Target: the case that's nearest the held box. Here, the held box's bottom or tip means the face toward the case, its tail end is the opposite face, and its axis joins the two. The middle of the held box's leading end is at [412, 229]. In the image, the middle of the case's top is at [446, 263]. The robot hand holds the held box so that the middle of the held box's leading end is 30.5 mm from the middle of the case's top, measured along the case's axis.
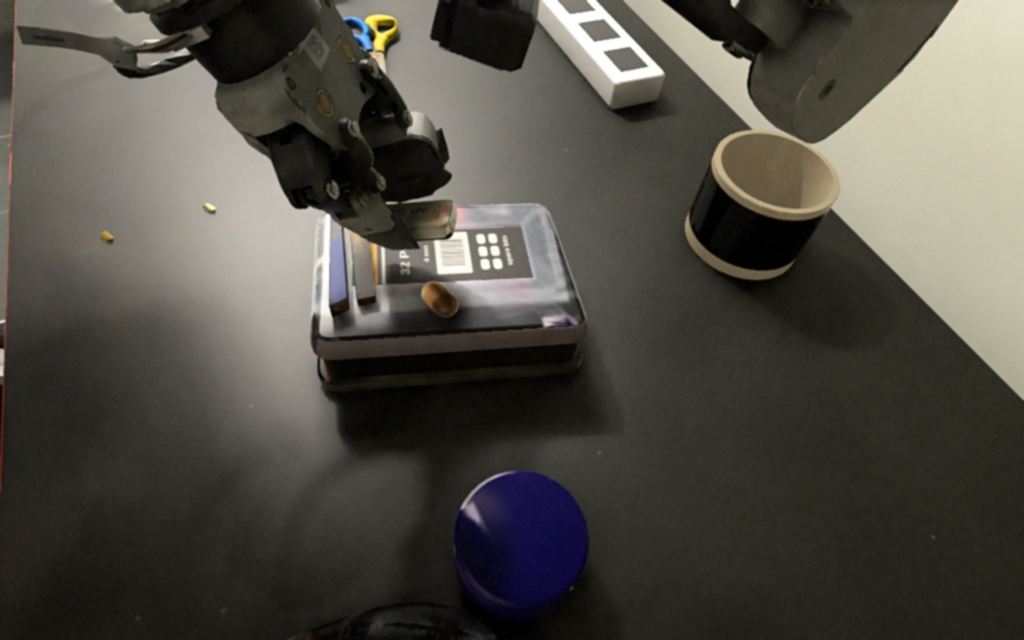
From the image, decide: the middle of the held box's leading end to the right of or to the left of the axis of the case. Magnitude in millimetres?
20 mm left

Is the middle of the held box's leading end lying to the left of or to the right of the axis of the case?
left

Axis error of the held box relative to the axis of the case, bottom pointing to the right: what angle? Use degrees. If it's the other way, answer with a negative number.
14

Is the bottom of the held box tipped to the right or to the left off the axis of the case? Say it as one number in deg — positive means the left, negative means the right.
-14

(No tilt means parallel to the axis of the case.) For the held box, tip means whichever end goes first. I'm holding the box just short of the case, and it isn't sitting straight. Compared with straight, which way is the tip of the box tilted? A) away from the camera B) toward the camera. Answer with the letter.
B

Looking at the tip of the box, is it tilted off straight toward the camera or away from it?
Toward

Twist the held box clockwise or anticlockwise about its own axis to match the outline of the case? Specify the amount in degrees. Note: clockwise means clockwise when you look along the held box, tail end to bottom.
13° anticlockwise

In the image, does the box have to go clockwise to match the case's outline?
No.
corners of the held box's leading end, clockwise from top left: [374, 218], [459, 212], [452, 240], [364, 246]
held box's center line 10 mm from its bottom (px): [407, 216]
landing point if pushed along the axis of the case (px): [414, 262]
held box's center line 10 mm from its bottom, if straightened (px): [411, 216]
